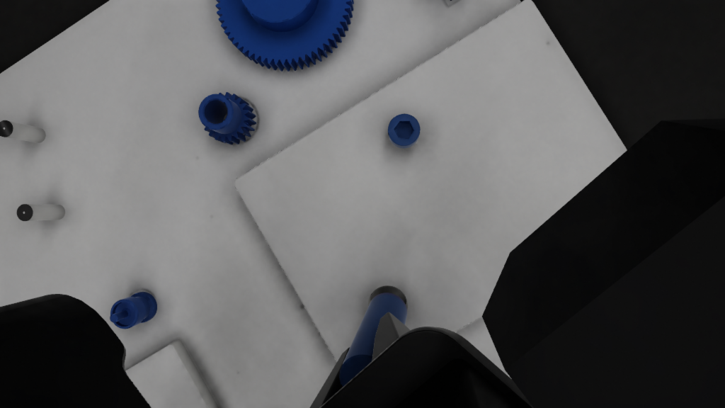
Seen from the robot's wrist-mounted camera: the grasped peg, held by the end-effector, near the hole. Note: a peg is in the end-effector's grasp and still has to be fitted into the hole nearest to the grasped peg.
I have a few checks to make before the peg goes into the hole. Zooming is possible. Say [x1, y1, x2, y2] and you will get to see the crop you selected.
[300, 240, 430, 370]
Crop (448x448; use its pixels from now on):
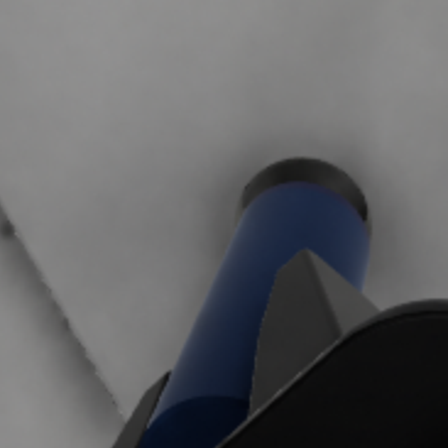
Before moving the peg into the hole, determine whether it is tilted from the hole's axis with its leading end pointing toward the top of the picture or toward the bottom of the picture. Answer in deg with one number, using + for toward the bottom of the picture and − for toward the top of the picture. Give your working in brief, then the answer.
Leading end at [303, 243]
30 mm back along its center line: [260, 369]
If it were straight, that would be at [296, 317]
The difference has a component of 55.0 px toward the bottom of the picture
At about 10.11 px/mm, that's 55.0 / 10.11 = 5.4 mm
Its rear end leans asin(5.4 / 30) = 10° that way, so its leading end points toward the top of the picture
=> -10
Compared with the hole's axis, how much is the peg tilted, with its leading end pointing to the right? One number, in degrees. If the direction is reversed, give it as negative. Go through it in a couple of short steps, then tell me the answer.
Leading end at [303, 243]
30 mm back along its center line: [260, 369]
If it were straight, that would be at [296, 317]
The difference has a component of 36.4 px to the left
At about 10.09 px/mm, that's 36.4 / 10.09 = 3.6 mm
Its rear end leans asin(3.6 / 30) = 7° that way, so its leading end points to the right
=> 7
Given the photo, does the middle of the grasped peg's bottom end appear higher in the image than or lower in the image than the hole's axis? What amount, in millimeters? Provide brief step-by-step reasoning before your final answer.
Leading end at [303, 243], hole at [302, 225]
Gap along the axis ≈ 7.8 mm
Pushed straight in, it lands at [305, 228]
Its miss has a component of 2.6 px toward the bottom of the picture
Scale that way ≈ 8.05 px/mm
Offset = 2.6 / 8.05 = 0.3 mm
=> Lower, 0.3 mm
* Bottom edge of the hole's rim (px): [302, 294]
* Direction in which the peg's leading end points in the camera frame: [0.20, -0.17, 0.96]
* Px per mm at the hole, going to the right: 8.0
